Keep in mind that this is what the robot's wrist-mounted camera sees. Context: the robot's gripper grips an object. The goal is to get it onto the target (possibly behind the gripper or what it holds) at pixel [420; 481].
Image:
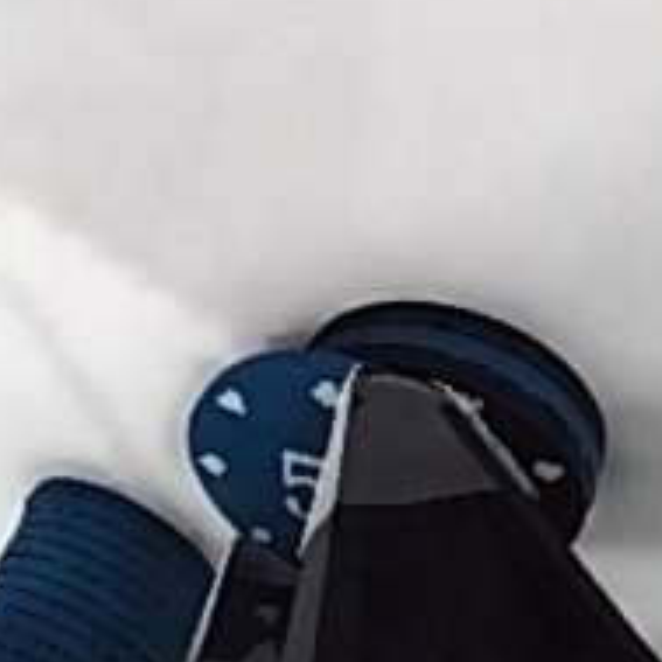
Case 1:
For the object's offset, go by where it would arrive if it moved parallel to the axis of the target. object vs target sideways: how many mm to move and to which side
7.3 mm, right
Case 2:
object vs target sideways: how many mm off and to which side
7.3 mm, left
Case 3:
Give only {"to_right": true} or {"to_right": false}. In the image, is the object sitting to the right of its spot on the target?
{"to_right": false}
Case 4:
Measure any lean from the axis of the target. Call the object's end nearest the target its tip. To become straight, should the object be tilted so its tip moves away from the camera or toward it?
It should be tilted so its tip moves toward the camera.
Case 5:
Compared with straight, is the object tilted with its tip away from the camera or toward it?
It's tilted with its tip away from the camera.
